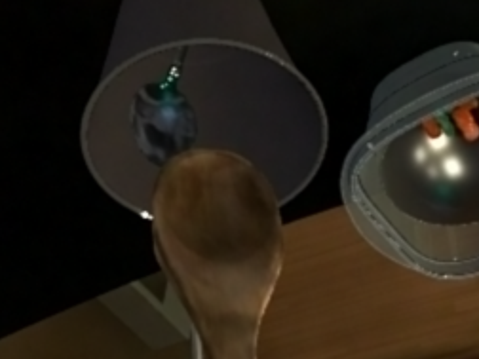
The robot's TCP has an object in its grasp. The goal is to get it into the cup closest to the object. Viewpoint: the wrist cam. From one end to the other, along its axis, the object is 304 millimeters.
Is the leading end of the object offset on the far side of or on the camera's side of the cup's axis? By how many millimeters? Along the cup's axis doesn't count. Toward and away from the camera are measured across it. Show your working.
Leading end at (209, 154), cup at (205, 144)
Gap along the axis ≈ 1.2 mm
Pushed straight in, it lands at (208, 152)
Its miss has a component of 8.3 px away from the camera
Scale that way ≈ 1.89 px/mm
Offset = 8.3 / 1.89 = 4.4 mm
Final answer: 4.4 mm to the far side
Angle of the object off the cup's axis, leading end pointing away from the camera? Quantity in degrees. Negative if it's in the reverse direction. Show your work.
Leading end at (209, 154)
50 mm back along its center line: (219, 238)
If it were straight, that would be at (217, 242)
The difference has a component of 3.4 px towards the camera
At about 1.92 px/mm, that's 3.4 / 1.92 = 1.8 mm
Its tail end leans asin(1.8 / 50) = 2° that way, so its leading end points away from the camera
Final answer: 2
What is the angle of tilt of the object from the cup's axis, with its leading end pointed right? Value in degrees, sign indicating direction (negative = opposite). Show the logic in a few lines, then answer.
Leading end at (209, 154)
50 mm back along its center line: (219, 238)
If it were straight, that would be at (217, 242)
The difference has a component of 2.2 px right
At about 2.86 px/mm, that's 2.2 / 2.86 = 0.8 mm
Its tail end leans asin(0.8 / 50) = 1° that way, so its leading end points left
Final answer: -1
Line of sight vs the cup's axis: 38°
